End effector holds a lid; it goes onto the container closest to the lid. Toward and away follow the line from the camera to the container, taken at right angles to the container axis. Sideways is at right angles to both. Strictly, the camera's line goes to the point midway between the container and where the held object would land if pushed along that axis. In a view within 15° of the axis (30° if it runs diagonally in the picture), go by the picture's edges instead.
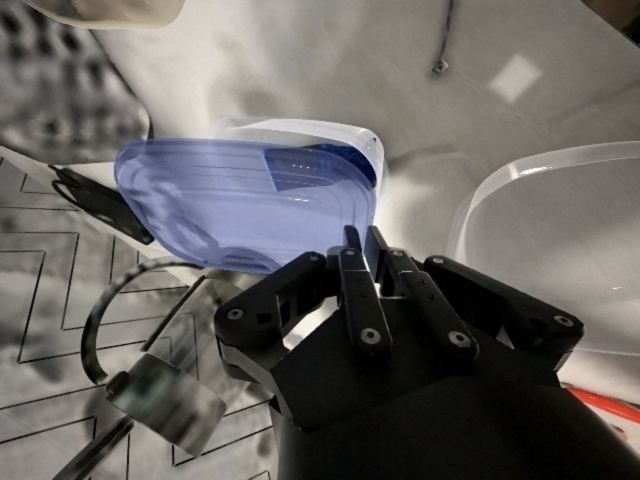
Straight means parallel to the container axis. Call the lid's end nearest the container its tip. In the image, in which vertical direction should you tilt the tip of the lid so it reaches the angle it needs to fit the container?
Down
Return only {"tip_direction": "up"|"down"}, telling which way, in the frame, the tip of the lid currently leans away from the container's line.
{"tip_direction": "up"}
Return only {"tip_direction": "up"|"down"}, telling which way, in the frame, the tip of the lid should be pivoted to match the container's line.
{"tip_direction": "down"}
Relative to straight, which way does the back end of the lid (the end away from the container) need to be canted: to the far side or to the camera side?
Far side
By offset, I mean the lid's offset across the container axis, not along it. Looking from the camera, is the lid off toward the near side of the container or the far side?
Far side
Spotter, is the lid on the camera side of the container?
No
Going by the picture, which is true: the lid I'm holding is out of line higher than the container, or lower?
higher
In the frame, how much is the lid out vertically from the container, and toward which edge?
4.8 mm, toward the top edge
